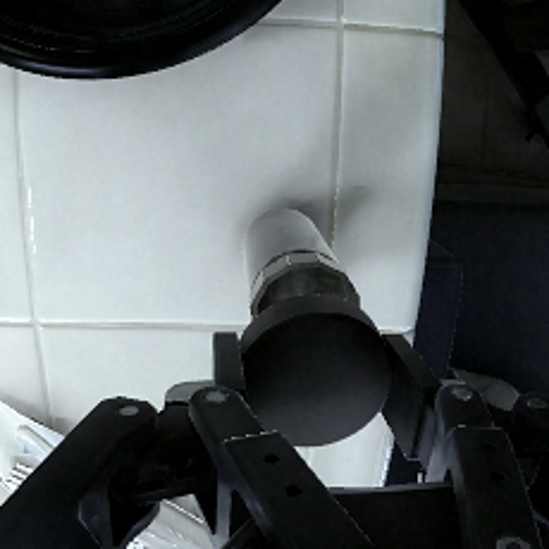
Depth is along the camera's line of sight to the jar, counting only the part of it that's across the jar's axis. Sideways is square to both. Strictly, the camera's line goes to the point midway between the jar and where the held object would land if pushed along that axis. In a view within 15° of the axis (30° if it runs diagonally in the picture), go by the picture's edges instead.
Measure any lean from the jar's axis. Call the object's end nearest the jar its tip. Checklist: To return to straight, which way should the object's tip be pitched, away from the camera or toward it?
The tip should be pitched 4° away from the camera.
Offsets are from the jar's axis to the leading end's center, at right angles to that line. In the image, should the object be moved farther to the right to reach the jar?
Yes
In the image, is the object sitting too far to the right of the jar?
No
